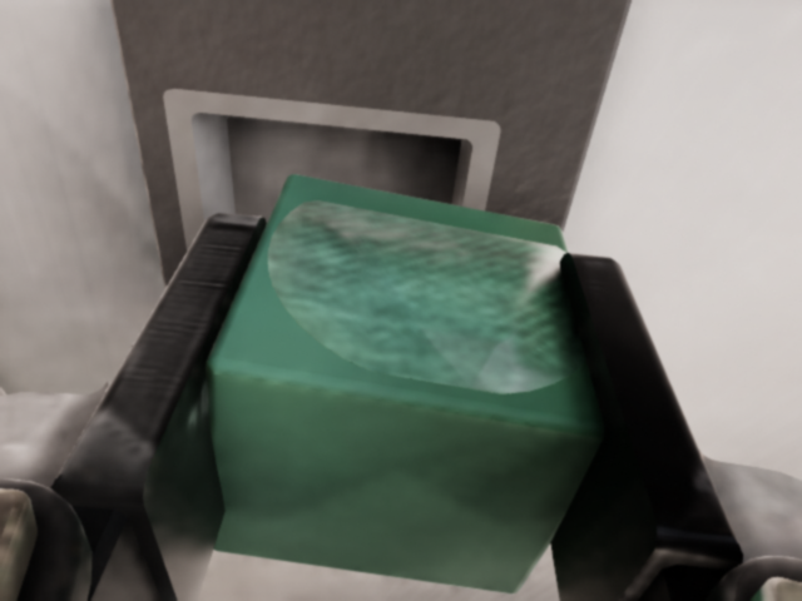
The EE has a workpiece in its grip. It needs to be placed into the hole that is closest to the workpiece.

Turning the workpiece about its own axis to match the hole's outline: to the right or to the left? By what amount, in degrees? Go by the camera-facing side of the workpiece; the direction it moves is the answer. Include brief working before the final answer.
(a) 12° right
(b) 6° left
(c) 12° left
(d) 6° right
Across its leading end, its midline runs from (280, 265) to (526, 310)
Matched to the hole, that would run from (280, 275) to (530, 301)
So it's rolled about 6° to the right
So: b
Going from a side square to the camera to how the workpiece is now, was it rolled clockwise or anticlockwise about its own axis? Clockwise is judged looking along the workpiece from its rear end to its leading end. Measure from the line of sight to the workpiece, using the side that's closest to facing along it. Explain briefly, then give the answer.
Across its leading end, its midline runs from (280, 265) to (526, 310)
Square to the camera, that would run from (280, 278) to (530, 297)
So it's rolled about 8° clockwise
So: Clockwise
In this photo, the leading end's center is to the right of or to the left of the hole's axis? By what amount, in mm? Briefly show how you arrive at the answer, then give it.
Leading end at (405, 288), hole at (330, 230)
Gap along the axis ≈ 15.6 mm
Pushed straight in, it lands at (408, 233)
Its miss has a component of 77.3 px to the right
Scale that way ≈ 5.96 px/mm
Offset = 77.3 / 5.96 = 13.0 mm
So: Right, 13.0 mm
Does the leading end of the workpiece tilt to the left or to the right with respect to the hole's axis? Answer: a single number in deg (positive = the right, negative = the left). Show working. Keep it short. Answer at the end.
Leading end at (405, 288)
30 mm back along its center line: (392, 455)
If it were straight, that would be at (396, 453)
The difference has a component of 2.9 px to the left
At about 9.2 px/mm, that's 2.9 / 9.2 = 0.3 mm
Its rear end leans asin(0.3 / 30) = 1° that way, so its leading end points to the right
So: 1
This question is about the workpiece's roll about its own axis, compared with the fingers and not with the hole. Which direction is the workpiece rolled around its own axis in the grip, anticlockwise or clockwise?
Clockwise
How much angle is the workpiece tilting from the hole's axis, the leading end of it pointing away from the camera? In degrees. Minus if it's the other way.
-1
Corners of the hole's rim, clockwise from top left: (190, 111), (473, 140), (442, 325), (214, 303)
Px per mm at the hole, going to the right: 6.0
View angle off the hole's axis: 32°
